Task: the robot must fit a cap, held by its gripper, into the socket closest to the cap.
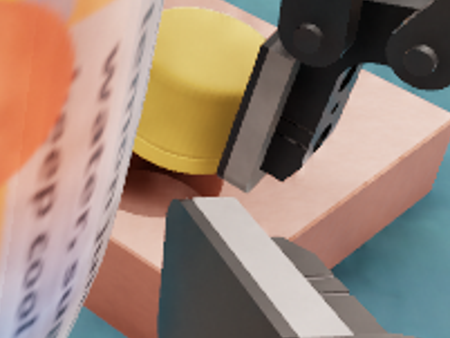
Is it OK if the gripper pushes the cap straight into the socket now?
No. Swing the cap's upper end 6 deg to the left and 3 deg further from the camera, pivoting on its lower end. Move the cap 4.6 mm to the left and 2.5 mm further from the camera. Then guide it straight in.
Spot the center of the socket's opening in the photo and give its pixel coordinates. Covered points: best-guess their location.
[150, 171]
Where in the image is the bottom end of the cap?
[181, 124]
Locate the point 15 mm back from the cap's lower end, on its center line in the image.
[201, 68]
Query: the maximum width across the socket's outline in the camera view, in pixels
147
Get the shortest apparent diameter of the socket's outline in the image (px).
87
